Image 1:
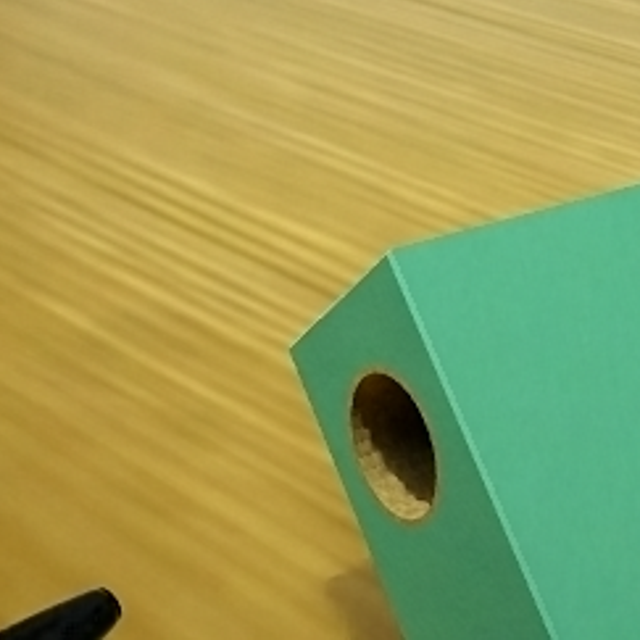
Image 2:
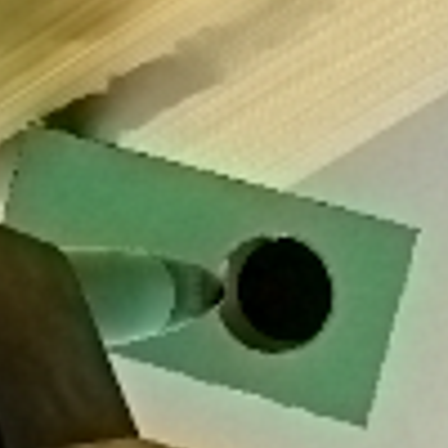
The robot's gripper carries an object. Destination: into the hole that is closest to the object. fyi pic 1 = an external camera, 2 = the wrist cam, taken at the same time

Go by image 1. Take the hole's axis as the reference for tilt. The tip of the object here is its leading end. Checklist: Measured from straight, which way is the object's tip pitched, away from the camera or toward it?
The tip is pitched 7° away from the camera.

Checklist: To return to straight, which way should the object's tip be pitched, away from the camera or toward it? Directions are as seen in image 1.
The tip should be pitched 7° toward the camera.

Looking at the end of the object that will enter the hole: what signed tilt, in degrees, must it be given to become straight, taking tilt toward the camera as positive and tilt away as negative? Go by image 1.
7°

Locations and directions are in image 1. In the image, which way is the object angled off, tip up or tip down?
Tip up

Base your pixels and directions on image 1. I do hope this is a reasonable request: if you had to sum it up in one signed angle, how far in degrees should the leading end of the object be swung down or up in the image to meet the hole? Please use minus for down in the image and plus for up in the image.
-14°

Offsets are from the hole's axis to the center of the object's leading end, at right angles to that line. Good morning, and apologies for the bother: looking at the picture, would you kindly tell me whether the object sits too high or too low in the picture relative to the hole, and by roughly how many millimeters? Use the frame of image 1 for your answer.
Too low, by 4.7 mm

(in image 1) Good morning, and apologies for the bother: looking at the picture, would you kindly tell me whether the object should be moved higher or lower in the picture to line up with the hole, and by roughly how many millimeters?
Higher, by 4.7 mm
